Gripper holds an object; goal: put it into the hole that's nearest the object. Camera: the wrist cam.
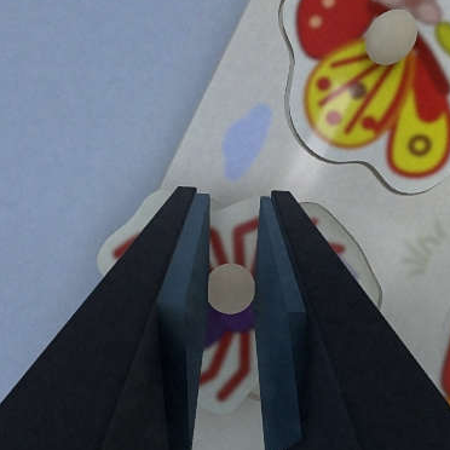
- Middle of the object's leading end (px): (222, 296)
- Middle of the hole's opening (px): (259, 295)
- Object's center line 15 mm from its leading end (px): (220, 309)
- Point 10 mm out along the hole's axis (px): (257, 303)
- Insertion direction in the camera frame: [0.13, -0.01, 0.99]
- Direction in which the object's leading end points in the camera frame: [-0.03, -0.01, 1.00]
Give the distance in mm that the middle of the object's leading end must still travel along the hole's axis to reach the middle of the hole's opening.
Can't tell exactly when looking along the axis: about 6 to 17 mm. A side view would help.
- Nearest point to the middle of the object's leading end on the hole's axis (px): (257, 301)
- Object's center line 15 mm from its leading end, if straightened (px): (209, 309)
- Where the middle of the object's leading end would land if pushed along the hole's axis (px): (227, 290)
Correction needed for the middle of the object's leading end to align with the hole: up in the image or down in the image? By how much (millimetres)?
Down, 1.2 mm
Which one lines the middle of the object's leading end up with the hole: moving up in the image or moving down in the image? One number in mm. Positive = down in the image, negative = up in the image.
1.2
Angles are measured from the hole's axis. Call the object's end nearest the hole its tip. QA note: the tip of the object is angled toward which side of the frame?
Left
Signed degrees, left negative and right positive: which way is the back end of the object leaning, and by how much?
+9.7°
